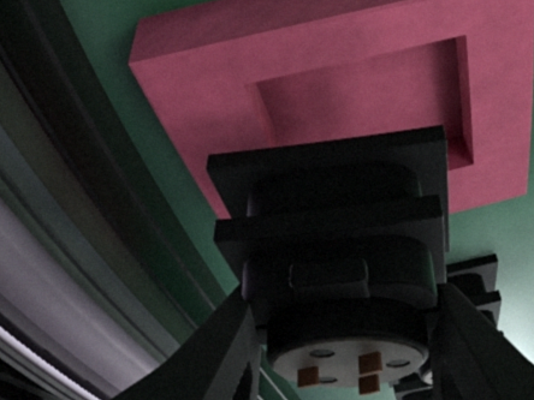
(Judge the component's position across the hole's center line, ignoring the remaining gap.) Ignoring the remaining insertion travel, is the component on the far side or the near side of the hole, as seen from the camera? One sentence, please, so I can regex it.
It is on the far side.
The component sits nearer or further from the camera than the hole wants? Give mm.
Further, 1.9 mm.
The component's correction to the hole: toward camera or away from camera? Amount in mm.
Toward camera, 1.9 mm.
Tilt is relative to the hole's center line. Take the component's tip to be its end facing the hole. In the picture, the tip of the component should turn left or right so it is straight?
left
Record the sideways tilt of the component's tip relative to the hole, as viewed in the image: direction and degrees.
Right, 4°
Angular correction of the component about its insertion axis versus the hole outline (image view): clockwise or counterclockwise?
counterclockwise
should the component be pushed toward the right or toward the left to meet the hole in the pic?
toward the right
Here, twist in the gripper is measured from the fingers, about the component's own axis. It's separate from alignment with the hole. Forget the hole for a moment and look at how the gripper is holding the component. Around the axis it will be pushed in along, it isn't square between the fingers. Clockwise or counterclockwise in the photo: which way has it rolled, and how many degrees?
counterclockwise, 9 degrees
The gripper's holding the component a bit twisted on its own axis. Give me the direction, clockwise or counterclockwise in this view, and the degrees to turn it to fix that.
Clockwise, 9°
